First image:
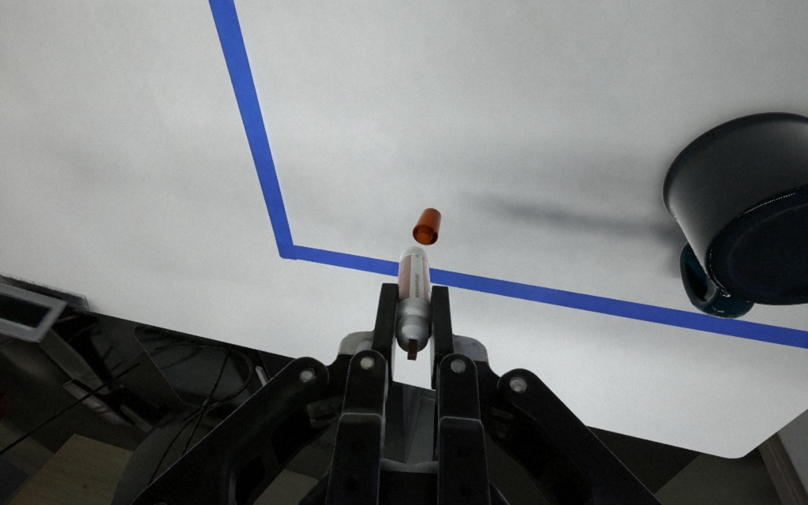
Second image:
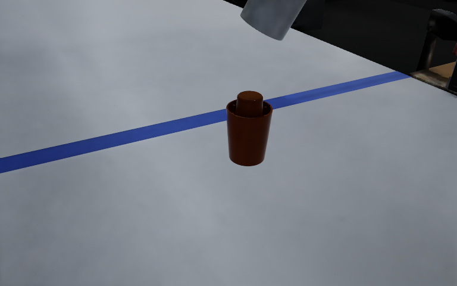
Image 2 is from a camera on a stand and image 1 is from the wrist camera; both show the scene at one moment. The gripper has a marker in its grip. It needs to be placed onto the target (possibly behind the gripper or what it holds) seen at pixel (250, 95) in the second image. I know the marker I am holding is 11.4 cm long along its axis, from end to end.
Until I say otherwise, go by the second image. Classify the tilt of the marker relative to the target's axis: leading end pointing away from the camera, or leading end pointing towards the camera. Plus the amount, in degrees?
4° towards
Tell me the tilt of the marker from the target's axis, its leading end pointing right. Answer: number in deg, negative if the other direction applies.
-27
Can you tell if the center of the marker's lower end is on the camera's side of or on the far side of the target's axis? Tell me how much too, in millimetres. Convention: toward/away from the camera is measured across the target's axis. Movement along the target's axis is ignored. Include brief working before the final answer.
The second image: leading end at (261, 27), target at (250, 95)
The first image: leading end at (414, 259), target at (423, 239)
Let g be the gap along the axis, d the offset away from the second image's camera, and s the offset to the right in the second image
s ≈ 2.6 mm
In the second image it looks 24.0 mm out along the axis: 0.91 g + 0.41 d = 24.0
In the first image it looks -1.3 mm across the axis (right is positive): -0.94 d + 0.33 s = -1.3
Solving: g = 25.3 mm, d = 2.3 mm
So: 2.3 mm to the far side
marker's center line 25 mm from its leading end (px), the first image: (413, 272)
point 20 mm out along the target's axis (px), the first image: (416, 258)
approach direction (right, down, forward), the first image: [0.25, -0.63, 0.74]
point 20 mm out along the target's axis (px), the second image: (252, 43)
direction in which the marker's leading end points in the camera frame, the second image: [-0.48, 0.77, 0.43]
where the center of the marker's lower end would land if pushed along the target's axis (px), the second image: (257, 93)
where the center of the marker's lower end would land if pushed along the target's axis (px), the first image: (422, 235)
